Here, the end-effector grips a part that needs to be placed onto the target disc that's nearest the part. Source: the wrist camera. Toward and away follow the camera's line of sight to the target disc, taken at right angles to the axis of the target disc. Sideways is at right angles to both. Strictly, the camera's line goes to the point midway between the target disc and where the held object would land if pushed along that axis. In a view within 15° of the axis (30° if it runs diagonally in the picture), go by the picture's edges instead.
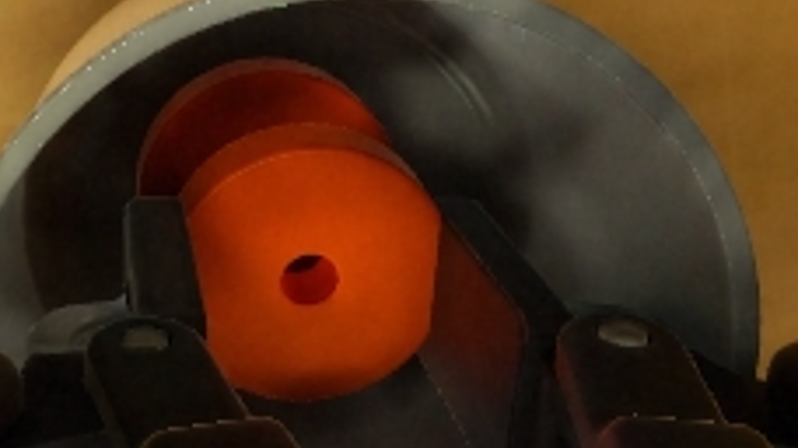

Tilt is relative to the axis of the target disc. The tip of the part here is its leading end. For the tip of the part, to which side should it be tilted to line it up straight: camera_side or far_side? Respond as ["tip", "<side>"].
["tip", "far_side"]
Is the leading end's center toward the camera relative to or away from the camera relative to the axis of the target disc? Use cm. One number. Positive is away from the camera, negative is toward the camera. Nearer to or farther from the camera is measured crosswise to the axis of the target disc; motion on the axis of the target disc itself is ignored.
0.57
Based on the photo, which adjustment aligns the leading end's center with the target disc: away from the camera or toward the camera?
Toward
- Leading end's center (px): [296, 247]
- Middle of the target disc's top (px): [269, 200]
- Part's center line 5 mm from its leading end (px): [303, 263]
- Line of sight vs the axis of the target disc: 20.4°
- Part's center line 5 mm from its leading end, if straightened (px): [302, 261]
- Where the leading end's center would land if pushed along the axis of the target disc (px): [290, 233]
